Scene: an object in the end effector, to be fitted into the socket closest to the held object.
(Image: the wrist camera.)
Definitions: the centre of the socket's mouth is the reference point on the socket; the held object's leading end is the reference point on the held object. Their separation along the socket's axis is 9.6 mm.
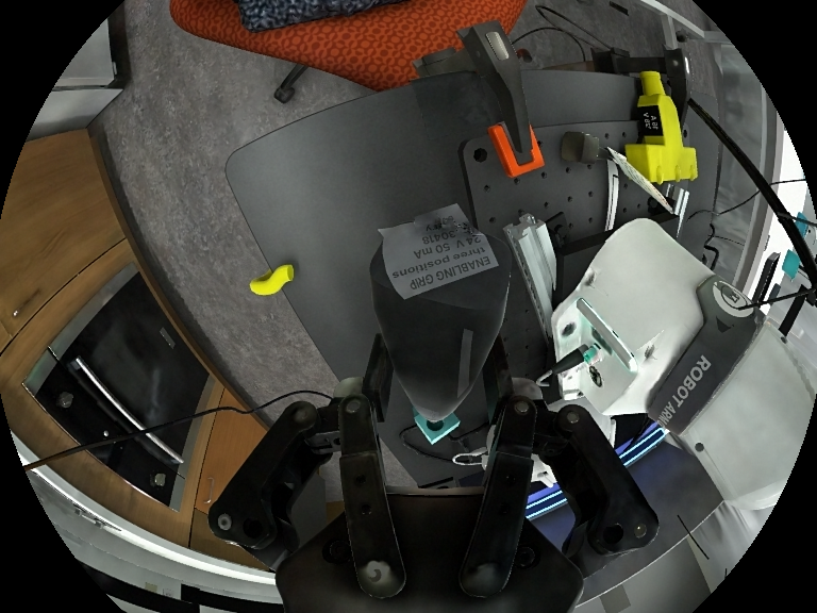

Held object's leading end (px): [433, 417]
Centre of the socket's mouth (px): [435, 422]
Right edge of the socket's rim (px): [444, 422]
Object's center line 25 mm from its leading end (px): [434, 411]
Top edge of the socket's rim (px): [434, 413]
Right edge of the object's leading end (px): [439, 417]
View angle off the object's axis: 13°
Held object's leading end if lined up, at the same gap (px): [435, 420]
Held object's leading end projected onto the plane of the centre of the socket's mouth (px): [433, 419]

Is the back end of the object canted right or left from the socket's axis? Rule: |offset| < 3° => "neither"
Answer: neither

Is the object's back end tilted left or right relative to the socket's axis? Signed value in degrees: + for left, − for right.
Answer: -1

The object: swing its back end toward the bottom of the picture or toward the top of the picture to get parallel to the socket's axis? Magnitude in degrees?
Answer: 1° down

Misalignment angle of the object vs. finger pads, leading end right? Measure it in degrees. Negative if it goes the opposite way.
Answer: -1

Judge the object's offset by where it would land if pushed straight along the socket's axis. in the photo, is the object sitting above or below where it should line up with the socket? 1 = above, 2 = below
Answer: 1

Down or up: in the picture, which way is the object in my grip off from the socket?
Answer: up
